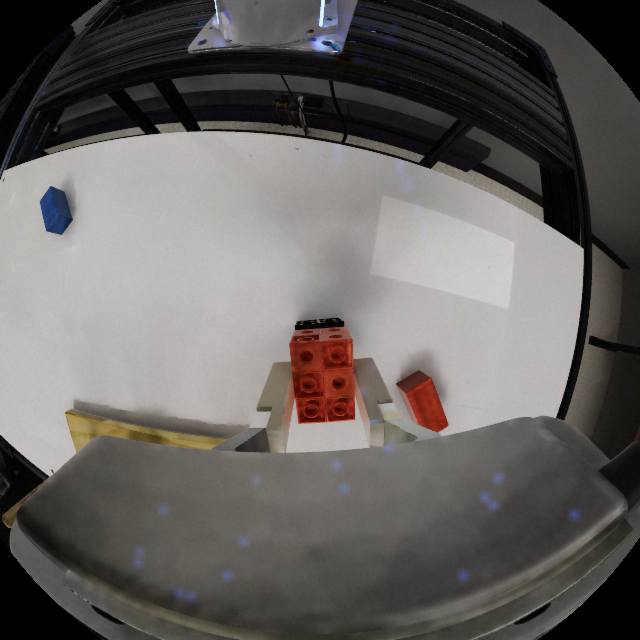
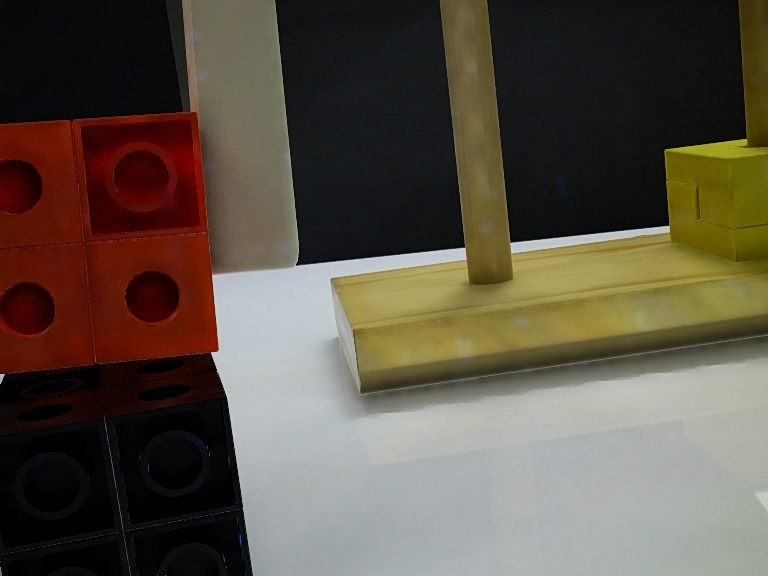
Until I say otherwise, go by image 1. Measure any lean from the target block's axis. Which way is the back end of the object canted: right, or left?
It's canted left.
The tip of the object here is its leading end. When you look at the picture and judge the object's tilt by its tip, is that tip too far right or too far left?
The tip is too far right.
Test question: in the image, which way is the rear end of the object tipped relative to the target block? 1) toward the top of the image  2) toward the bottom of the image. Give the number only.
2
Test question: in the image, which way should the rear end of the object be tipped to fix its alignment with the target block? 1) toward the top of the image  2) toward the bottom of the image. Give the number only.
1
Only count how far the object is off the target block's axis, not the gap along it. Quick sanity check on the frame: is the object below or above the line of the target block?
Below
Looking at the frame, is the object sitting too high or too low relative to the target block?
Too low
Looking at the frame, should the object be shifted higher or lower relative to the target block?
Higher
